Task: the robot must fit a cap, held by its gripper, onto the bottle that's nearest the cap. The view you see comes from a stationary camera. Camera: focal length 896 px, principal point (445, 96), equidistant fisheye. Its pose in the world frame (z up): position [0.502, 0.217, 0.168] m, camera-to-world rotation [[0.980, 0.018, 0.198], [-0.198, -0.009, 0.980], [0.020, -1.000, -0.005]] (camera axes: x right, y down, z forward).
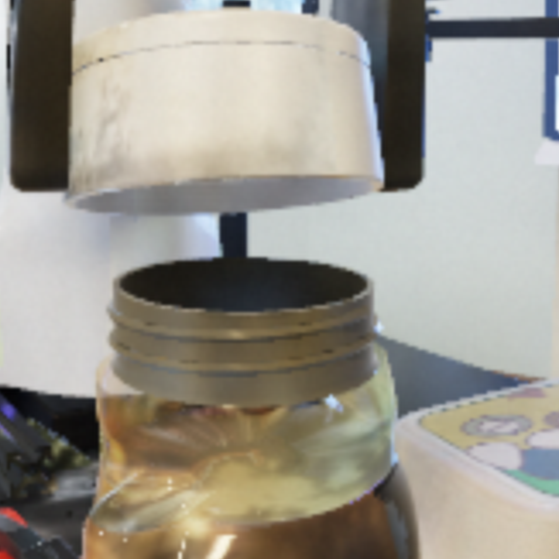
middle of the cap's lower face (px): (224, 199)
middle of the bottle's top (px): (243, 281)
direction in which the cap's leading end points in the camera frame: [0.10, 0.97, -0.20]
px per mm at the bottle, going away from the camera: 1.7
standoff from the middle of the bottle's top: 10.1 mm
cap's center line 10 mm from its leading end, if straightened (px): (224, 120)
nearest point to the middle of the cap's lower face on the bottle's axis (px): (242, 202)
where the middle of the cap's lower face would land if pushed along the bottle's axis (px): (224, 277)

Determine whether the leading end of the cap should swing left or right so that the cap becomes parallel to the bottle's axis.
left

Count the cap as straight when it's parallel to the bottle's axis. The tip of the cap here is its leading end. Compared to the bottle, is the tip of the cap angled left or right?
Right.

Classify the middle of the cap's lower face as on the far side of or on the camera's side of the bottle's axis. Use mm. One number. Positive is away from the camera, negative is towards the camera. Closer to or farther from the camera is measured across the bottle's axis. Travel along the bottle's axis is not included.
2.5

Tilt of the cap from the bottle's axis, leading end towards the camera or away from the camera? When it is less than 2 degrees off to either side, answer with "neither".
towards

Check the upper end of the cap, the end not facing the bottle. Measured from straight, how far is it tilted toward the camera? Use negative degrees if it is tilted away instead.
-13°

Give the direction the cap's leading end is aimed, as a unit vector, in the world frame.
[0.08, -0.23, -0.97]

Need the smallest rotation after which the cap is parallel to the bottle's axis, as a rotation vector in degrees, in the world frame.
[13, 4, 0]

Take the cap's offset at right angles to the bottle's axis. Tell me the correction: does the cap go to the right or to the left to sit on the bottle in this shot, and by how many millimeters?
To the right, 2.3 millimeters

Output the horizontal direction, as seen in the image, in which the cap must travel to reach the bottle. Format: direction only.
right

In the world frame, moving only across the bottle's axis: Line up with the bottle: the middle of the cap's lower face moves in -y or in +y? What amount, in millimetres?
2.4 mm -y

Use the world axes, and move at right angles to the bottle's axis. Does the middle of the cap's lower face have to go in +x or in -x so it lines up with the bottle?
+x

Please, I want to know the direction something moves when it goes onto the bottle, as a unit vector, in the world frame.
[0.00, 0.00, -1.00]
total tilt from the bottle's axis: 14 degrees
